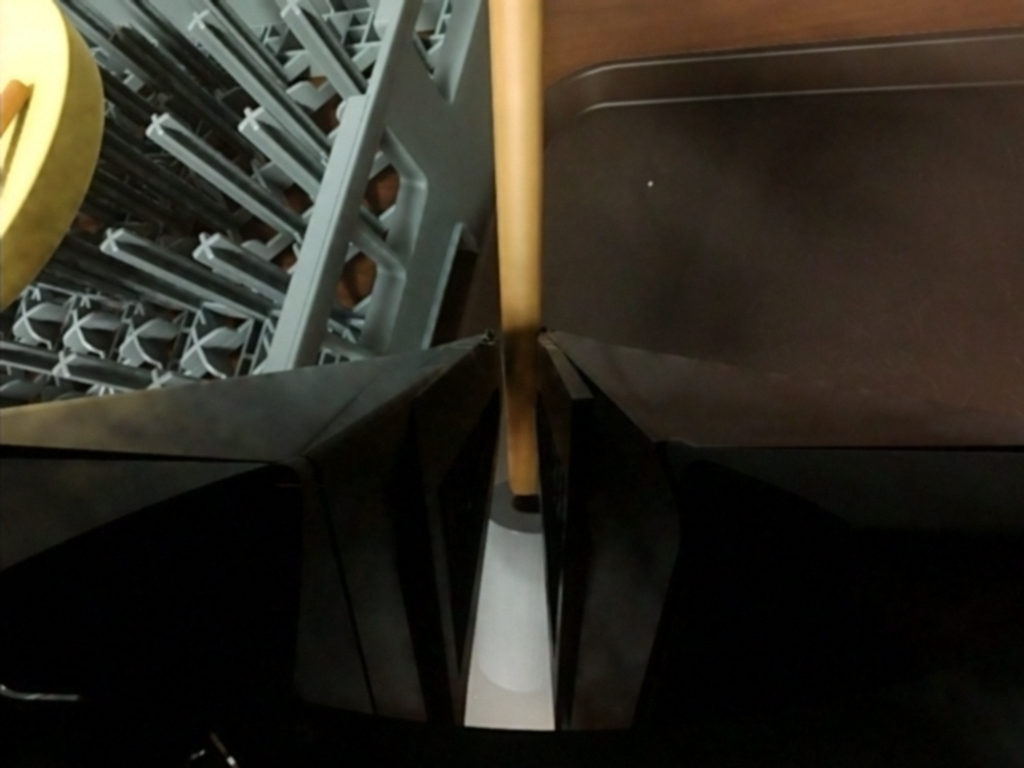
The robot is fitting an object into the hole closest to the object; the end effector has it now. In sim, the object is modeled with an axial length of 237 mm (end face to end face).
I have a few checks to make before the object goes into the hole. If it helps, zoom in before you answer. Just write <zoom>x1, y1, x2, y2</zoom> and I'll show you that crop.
<zoom>420, 360, 640, 580</zoom>
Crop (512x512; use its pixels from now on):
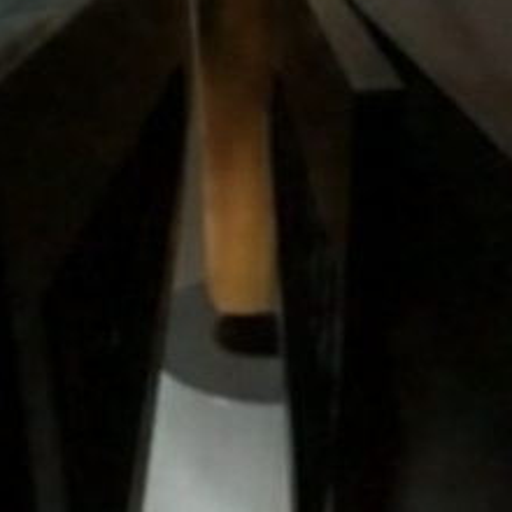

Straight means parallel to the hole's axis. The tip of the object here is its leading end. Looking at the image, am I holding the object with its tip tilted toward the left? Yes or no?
No

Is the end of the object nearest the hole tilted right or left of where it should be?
right

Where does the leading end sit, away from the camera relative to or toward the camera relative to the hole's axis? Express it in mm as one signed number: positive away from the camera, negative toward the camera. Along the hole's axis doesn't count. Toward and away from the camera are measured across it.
-9.0

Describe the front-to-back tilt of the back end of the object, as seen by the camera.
Leaning toward the camera

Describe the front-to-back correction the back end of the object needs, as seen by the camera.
Leaning away from the camera

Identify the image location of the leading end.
(242, 294)

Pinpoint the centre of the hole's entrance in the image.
(256, 333)

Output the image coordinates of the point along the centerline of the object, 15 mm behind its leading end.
(240, 184)

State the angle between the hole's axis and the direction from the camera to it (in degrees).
58°

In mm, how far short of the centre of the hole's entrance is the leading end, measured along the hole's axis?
10.2 mm

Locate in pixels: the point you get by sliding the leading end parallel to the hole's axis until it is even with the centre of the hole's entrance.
(237, 377)

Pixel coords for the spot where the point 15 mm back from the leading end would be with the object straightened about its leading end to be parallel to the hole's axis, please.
(250, 164)

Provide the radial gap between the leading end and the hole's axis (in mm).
9.2 mm
